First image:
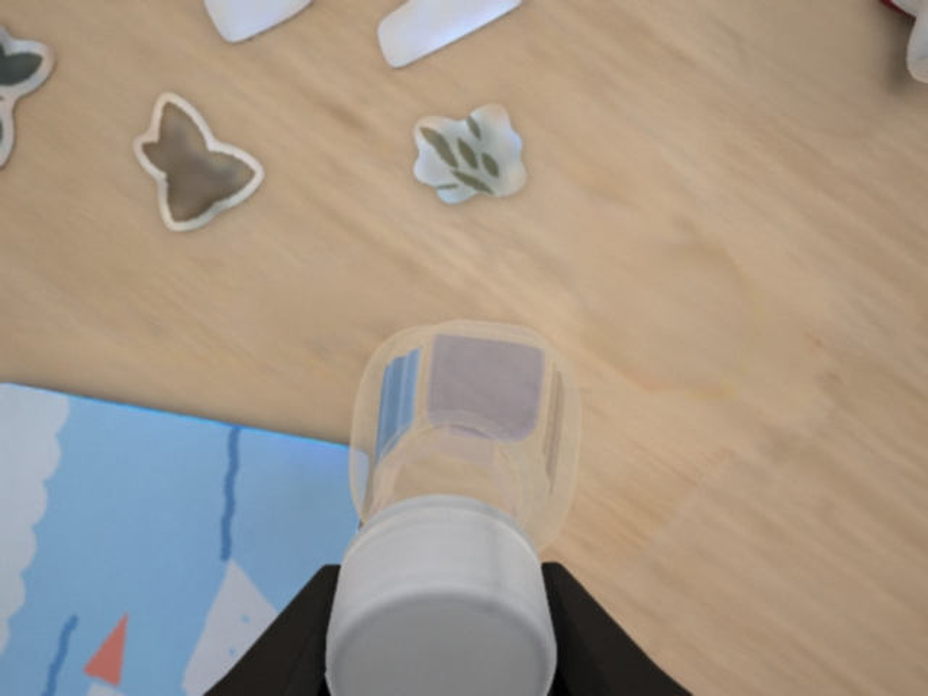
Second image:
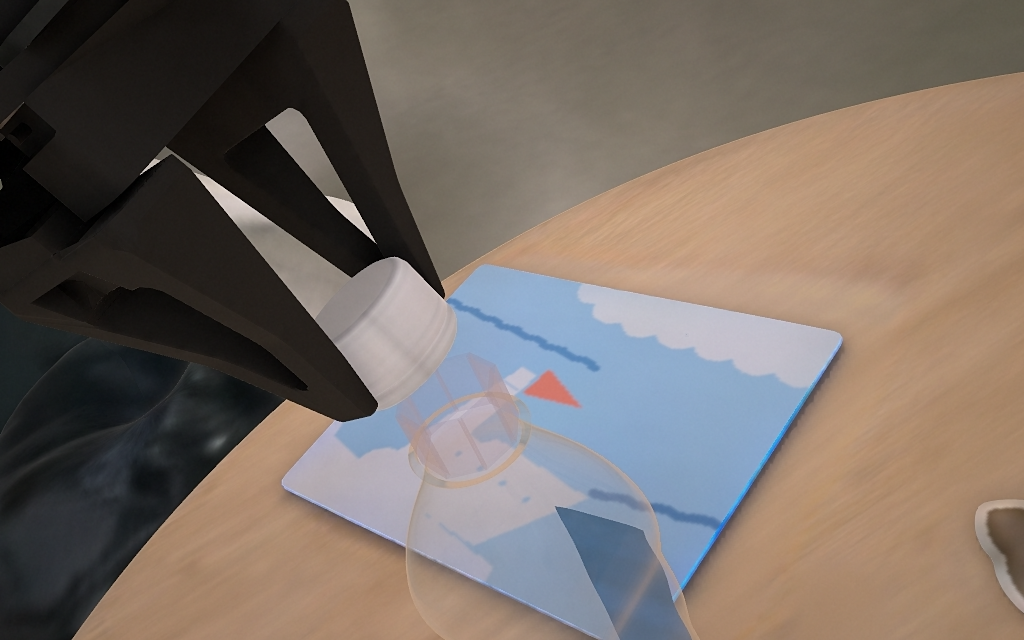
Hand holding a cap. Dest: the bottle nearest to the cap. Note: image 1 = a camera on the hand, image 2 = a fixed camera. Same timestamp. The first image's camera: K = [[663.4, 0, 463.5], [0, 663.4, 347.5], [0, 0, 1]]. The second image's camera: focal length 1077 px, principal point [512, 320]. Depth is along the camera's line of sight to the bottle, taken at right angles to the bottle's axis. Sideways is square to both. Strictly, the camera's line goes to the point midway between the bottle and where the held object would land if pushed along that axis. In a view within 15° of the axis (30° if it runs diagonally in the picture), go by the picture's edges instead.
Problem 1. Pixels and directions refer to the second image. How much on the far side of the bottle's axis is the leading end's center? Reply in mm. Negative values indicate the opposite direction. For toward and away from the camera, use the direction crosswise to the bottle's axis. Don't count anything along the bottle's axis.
+3.6
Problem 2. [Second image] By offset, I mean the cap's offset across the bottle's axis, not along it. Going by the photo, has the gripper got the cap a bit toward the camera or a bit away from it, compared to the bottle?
A bit away from the camera, 3.6 mm.
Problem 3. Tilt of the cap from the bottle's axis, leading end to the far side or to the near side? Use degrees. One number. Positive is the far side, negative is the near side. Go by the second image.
-12
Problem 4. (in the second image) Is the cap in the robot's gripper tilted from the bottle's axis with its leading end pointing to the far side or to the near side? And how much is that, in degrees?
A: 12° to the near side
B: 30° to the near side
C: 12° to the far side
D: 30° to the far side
A
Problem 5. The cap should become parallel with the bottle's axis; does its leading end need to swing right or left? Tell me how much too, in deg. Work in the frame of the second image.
17° left
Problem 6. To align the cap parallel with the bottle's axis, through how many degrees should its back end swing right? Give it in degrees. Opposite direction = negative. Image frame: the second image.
+17
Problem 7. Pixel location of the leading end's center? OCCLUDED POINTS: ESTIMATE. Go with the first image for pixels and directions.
[440, 566]
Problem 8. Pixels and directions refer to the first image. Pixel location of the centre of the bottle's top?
[442, 517]
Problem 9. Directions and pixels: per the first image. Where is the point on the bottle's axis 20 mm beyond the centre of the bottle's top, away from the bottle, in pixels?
[429, 560]
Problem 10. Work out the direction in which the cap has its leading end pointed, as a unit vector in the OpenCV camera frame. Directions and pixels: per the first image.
[-0.03, -0.40, 0.91]
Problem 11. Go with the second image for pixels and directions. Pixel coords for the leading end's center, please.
[412, 363]
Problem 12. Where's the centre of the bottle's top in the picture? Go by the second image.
[445, 390]
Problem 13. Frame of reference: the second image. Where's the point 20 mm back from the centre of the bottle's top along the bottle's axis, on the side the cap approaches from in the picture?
[412, 328]
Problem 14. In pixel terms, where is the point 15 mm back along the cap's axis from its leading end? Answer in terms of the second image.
[368, 322]
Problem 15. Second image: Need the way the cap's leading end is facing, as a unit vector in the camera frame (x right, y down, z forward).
[0.64, 0.66, 0.39]
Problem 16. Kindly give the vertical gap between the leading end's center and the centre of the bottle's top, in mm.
9.1
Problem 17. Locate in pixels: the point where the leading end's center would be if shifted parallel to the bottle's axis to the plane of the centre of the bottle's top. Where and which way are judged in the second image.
[426, 390]
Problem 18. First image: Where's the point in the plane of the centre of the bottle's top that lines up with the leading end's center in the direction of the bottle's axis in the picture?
[445, 546]
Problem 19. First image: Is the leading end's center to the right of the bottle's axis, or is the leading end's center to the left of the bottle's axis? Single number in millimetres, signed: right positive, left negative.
+2.0
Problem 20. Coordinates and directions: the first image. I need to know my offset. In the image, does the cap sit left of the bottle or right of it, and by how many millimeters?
Right of it, 2.0 mm
